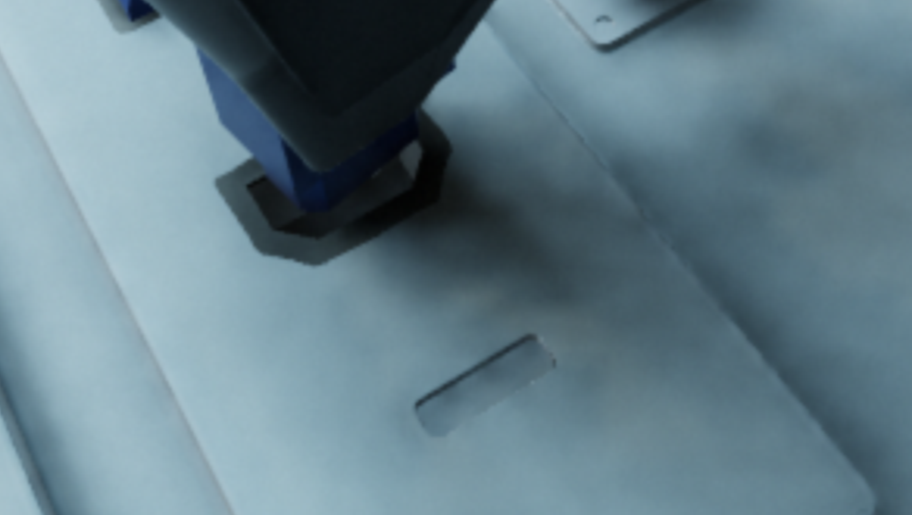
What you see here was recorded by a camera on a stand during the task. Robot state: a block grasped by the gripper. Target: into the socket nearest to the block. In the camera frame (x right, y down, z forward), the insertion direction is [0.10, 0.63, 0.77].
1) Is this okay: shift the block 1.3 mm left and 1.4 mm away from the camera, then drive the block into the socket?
Not yet. That move goes the wrong way. Shift the block 1.3 mm left and 1.4 mm towards the camera. Then guide it straight in.
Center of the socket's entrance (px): [342, 178]
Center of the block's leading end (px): [349, 150]
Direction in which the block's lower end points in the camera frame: [0.11, 0.62, 0.78]
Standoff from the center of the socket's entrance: 2.9 mm
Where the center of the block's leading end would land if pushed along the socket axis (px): [352, 164]
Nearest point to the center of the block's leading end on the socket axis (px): [339, 164]
